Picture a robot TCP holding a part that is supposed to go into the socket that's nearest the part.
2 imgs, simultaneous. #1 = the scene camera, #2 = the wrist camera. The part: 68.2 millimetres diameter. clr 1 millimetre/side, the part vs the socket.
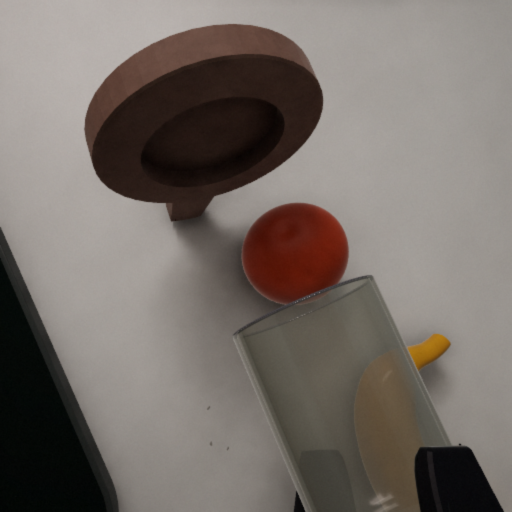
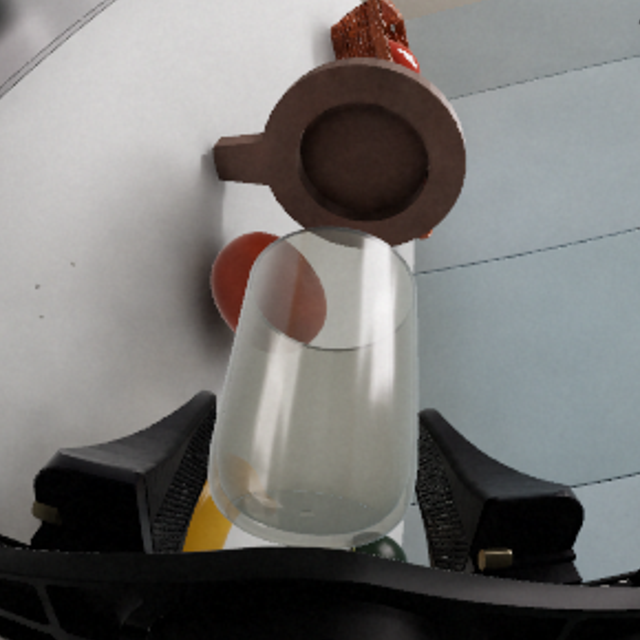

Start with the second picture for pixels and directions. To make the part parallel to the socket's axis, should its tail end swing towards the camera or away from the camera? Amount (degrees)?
Away, 2 degrees

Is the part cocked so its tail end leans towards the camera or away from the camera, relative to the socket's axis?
Towards

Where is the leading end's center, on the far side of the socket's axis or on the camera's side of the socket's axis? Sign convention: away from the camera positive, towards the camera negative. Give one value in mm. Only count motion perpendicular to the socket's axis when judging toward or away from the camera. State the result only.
15

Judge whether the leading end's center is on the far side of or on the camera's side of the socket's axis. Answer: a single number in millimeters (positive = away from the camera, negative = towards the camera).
15

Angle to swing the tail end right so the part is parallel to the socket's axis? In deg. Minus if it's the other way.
-6

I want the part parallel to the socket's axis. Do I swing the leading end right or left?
Right

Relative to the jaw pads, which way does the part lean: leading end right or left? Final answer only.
Right

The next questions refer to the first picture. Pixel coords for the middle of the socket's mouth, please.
[215, 149]

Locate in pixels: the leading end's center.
[302, 307]

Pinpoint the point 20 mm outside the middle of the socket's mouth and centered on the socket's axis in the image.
[228, 186]

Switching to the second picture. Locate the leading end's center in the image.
[332, 294]

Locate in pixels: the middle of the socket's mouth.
[361, 165]

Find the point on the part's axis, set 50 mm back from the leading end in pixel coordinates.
[321, 391]

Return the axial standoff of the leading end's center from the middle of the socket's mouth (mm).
83 mm

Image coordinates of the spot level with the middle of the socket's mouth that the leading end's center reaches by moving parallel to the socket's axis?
[359, 190]

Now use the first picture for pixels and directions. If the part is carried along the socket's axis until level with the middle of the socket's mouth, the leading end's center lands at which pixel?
[242, 149]

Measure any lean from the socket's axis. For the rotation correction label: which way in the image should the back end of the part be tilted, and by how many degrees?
Left, 3°

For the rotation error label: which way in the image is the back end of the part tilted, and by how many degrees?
Right, 3°

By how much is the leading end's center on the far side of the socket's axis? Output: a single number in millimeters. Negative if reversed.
9

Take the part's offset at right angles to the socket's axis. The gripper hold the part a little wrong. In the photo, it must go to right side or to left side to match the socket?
Left side

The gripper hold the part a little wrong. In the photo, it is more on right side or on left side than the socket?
Right side
